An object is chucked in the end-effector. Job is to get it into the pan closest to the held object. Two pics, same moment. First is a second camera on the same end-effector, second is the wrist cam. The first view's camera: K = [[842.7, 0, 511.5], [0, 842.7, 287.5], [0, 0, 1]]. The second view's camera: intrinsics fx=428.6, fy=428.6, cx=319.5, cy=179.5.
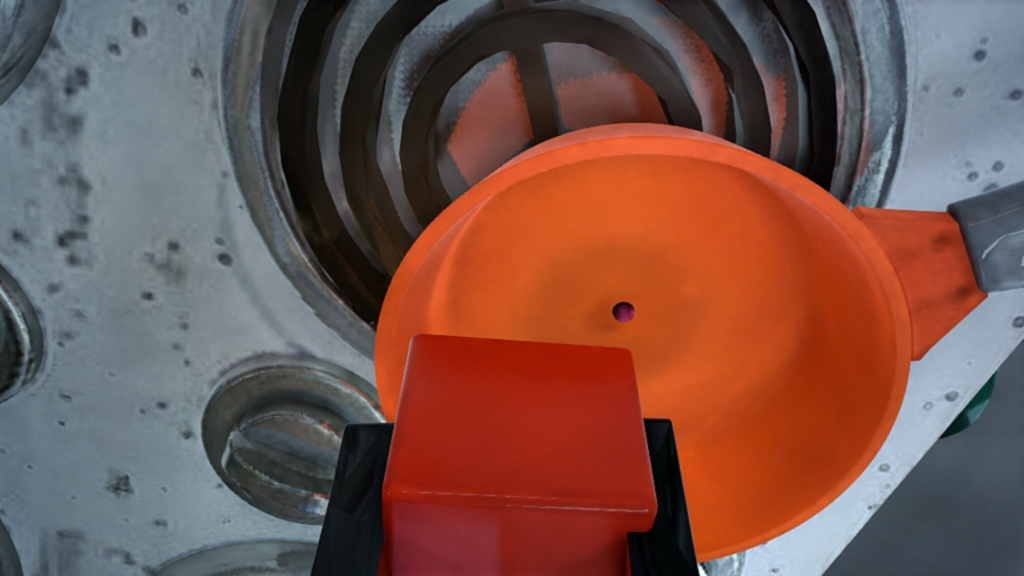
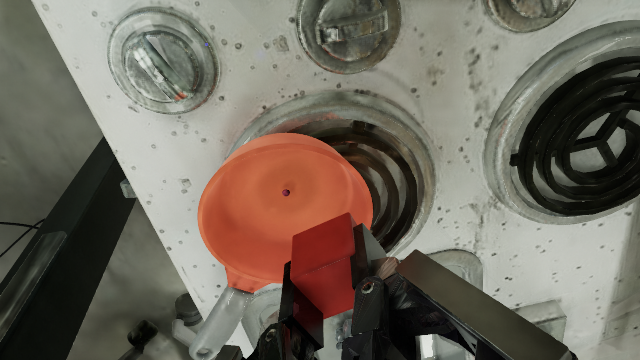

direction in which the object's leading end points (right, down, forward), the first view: [0.02, -0.55, 0.83]
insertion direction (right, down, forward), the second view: [-0.11, -0.53, 0.84]
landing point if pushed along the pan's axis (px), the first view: (525, 332)
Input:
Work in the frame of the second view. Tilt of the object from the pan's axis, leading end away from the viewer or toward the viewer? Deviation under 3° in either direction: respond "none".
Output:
none
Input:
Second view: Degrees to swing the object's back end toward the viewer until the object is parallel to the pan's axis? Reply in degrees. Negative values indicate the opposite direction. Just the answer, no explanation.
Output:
-1
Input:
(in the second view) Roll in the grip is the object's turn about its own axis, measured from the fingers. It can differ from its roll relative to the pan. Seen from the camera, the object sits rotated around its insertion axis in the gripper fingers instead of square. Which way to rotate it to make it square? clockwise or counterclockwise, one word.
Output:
counterclockwise
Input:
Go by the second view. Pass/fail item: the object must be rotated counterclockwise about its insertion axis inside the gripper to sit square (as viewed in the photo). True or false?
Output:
True
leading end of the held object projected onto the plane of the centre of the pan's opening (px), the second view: (328, 216)
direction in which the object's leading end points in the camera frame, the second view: [-0.02, -0.52, 0.85]
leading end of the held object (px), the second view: (333, 244)
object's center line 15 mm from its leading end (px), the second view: (335, 266)
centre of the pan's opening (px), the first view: (635, 386)
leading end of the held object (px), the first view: (514, 417)
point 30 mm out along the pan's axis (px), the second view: (289, 261)
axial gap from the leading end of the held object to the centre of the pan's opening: 22.6 mm
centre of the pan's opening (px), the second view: (286, 221)
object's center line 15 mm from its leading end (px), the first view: (512, 496)
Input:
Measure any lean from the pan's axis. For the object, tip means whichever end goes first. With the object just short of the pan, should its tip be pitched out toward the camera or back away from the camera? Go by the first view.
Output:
Back away from the camera
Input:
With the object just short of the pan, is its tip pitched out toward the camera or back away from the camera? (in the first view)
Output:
Out toward the camera
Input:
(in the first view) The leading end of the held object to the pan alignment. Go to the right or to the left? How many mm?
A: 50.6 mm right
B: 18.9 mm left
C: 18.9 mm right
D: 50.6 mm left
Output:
C
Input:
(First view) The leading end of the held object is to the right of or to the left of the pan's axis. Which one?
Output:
left
